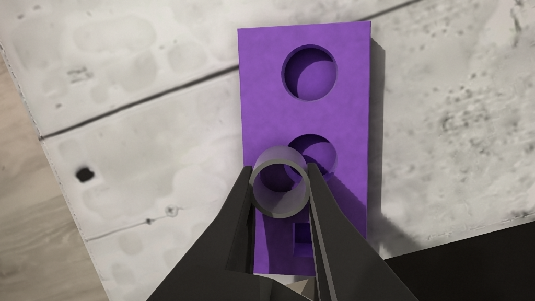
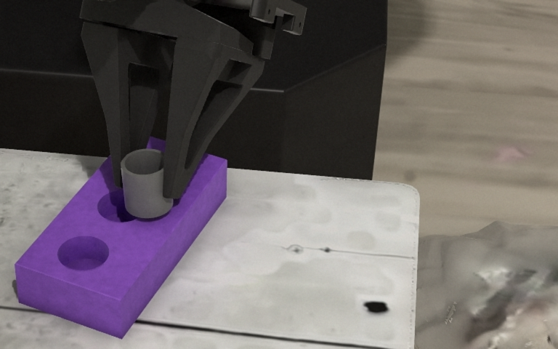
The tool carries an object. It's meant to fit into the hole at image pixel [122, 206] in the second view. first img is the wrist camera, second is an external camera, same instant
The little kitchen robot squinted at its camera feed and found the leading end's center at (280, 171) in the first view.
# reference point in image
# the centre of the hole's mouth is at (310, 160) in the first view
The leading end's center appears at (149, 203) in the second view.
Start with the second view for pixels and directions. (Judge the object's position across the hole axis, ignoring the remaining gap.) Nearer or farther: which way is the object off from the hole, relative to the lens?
Nearer
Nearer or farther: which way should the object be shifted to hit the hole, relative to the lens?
Farther
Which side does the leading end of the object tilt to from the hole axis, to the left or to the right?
Right
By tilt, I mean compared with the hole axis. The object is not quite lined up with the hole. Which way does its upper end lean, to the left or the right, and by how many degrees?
To the left, 3°
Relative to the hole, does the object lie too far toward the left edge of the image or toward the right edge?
It lies too far toward the right edge.
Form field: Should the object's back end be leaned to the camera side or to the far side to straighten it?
The back end should be leaned 4° to the camera side.
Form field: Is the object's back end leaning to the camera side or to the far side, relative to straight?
The back end leans 4° to the far side.
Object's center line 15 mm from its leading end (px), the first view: (279, 181)
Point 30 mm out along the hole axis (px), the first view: (308, 178)
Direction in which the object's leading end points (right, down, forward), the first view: [0.06, -0.21, 0.98]
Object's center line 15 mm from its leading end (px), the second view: (146, 178)
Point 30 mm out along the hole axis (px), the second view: (120, 157)
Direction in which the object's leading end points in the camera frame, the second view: [0.02, 0.81, 0.58]
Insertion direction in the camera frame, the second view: [-0.04, 0.78, 0.63]
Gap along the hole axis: 3.2 mm
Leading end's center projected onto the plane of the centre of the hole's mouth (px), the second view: (149, 208)
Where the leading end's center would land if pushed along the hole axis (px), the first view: (281, 169)
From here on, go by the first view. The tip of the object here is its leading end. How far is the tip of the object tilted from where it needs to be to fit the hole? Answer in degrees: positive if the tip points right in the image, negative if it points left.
-5°
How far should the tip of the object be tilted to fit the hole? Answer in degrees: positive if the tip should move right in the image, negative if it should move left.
+5°
